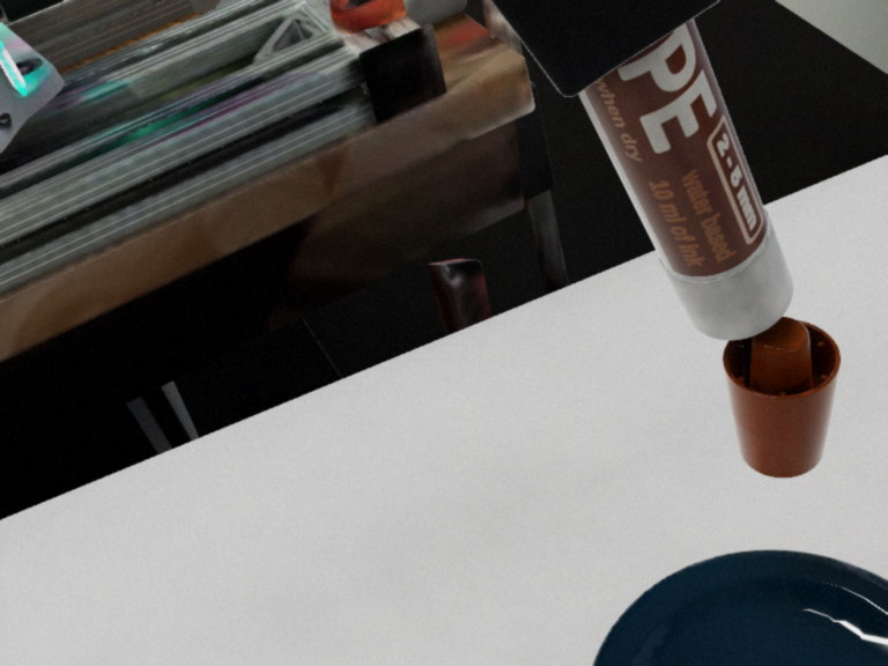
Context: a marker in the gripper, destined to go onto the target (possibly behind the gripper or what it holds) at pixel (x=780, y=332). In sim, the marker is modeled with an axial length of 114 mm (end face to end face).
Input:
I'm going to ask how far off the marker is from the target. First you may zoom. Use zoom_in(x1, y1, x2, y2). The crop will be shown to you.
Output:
zoom_in(618, 140, 888, 410)
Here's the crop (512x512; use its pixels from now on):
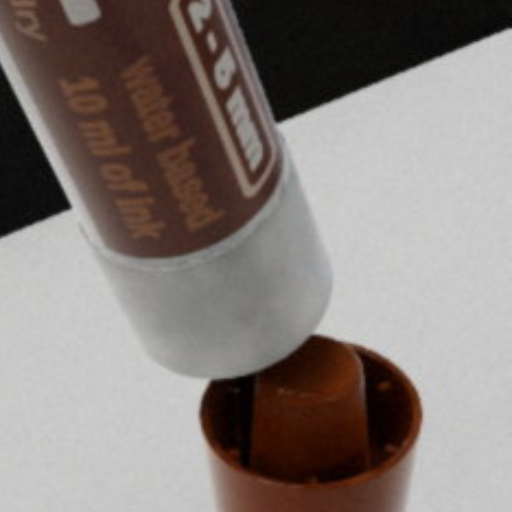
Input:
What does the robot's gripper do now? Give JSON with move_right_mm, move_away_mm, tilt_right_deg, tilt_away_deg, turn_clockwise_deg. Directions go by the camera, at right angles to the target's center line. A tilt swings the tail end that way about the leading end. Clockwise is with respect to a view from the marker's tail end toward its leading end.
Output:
{"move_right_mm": 6.5, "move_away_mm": -6.2, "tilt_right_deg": 13, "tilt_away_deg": 10, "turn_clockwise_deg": 0}
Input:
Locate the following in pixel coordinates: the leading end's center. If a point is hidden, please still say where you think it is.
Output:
(230, 297)
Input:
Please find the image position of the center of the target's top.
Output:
(309, 364)
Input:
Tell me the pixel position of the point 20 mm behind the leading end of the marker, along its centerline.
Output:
(167, 152)
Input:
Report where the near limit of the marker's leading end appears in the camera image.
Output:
(234, 379)
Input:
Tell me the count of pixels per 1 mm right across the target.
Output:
12.2
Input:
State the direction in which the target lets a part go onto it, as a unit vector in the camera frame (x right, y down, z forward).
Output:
[0.21, 0.71, 0.67]
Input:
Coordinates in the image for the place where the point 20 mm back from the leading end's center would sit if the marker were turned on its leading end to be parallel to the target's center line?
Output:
(222, 116)
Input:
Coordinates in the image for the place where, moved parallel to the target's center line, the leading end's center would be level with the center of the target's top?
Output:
(230, 317)
